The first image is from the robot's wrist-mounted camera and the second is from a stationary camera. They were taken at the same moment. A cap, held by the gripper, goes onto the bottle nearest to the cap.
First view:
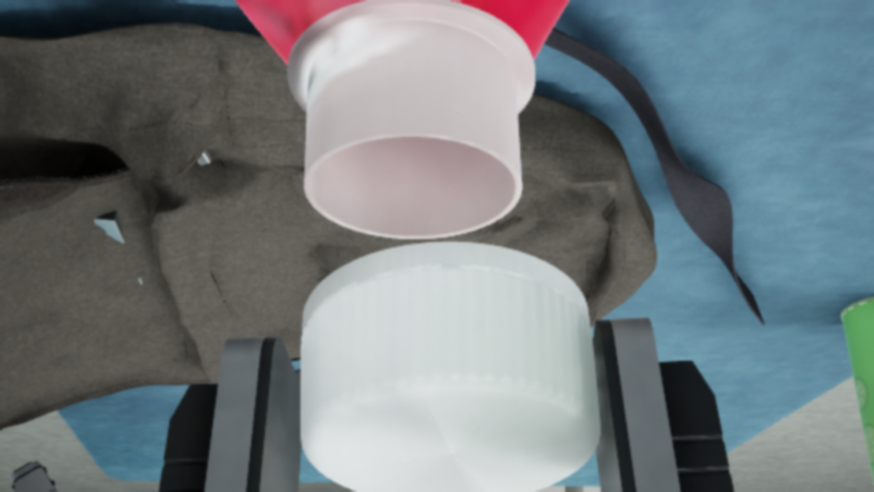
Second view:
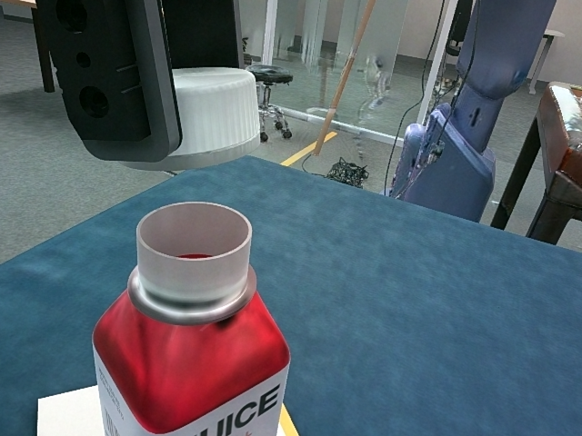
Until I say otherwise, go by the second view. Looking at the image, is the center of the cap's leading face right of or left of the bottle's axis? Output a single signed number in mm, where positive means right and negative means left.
-1.9
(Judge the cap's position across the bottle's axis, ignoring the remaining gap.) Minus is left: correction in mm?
1.9 mm
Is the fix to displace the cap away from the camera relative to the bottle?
No
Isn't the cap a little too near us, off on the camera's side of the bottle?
No
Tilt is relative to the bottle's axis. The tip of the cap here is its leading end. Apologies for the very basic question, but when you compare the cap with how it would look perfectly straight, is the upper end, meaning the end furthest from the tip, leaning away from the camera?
Yes
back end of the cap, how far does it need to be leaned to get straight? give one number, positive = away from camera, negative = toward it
-5.2°
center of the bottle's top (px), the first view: [413, 192]
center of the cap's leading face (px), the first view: [446, 323]
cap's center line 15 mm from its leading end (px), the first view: [449, 419]
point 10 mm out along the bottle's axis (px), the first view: [413, 250]
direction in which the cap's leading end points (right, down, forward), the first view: [-0.02, -0.82, 0.58]
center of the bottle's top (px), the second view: [195, 227]
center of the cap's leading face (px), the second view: [190, 147]
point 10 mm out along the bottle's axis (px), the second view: [196, 198]
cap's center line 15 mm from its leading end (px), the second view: [181, 94]
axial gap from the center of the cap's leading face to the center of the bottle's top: 23.7 mm
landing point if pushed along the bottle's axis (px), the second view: [189, 217]
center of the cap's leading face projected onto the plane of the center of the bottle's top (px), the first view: [443, 178]
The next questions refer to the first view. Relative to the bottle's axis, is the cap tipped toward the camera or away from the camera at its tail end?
toward
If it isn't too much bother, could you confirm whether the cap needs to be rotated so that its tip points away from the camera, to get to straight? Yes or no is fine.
No
